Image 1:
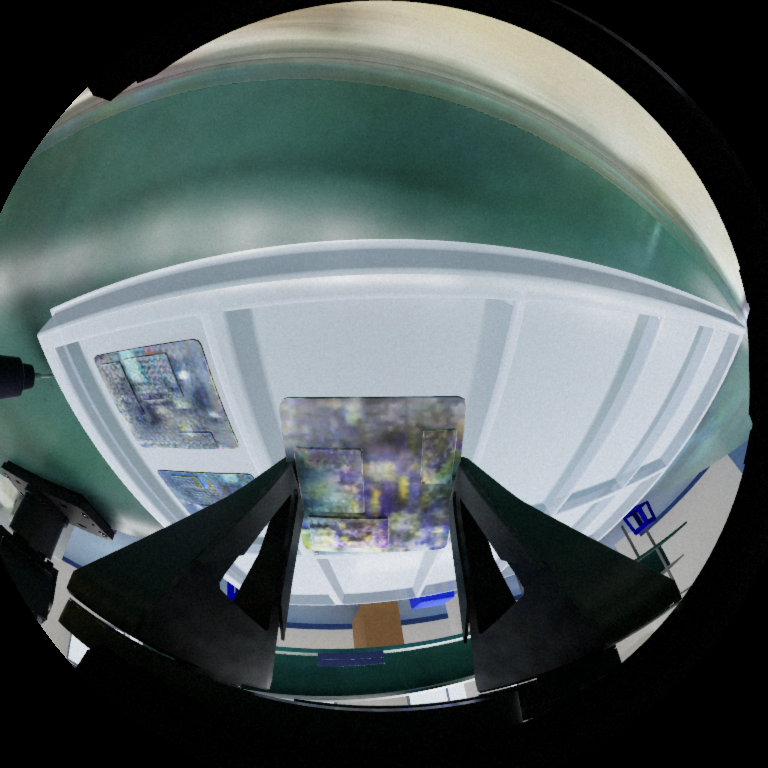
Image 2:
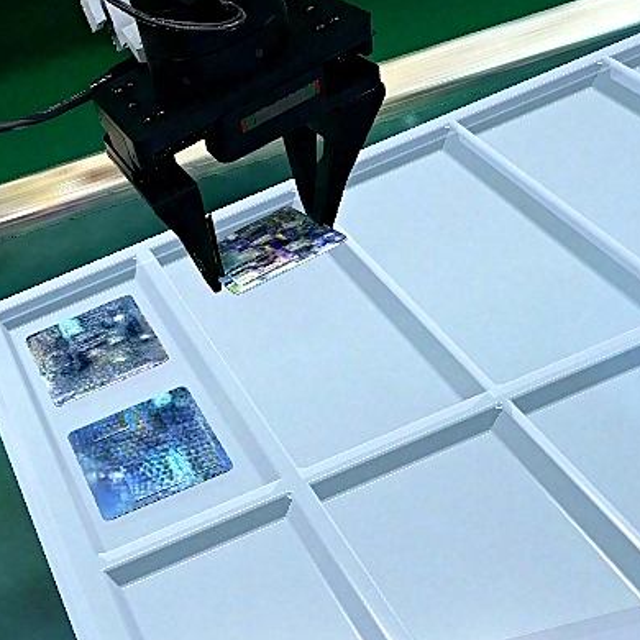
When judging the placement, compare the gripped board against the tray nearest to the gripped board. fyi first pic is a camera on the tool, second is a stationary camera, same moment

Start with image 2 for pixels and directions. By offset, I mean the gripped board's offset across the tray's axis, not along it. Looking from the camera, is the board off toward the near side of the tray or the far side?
Far side
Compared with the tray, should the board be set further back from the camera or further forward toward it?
Further forward
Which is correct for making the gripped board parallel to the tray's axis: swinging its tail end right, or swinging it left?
Right
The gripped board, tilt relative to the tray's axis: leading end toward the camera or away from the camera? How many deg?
Toward, 15°
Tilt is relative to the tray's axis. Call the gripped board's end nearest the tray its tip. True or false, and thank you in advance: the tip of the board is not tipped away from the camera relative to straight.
True
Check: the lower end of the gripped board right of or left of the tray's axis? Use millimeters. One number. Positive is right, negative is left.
-16
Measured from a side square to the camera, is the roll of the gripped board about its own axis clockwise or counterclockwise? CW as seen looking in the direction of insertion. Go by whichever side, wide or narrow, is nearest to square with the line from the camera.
Counterclockwise
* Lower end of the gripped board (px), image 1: (373, 487)
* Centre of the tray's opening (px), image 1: (377, 484)
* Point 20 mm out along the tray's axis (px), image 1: (382, 522)
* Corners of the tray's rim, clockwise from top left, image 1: (221, 310), (518, 299), (442, 544), (313, 556)
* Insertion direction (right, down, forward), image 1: [-0.12, -0.57, 0.81]
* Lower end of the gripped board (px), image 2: (264, 248)
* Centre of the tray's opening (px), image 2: (296, 310)
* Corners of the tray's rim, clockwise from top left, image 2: (148, 248), (295, 187), (490, 390), (298, 471)
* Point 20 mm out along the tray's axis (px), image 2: (297, 279)
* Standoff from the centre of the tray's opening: 21 mm
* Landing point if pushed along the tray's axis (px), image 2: (264, 279)
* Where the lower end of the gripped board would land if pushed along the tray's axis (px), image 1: (368, 444)
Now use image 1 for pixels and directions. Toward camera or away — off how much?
28 mm toward the camera.
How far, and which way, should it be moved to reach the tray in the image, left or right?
2 mm right
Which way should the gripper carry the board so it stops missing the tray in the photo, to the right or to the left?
It should carry it to the right.
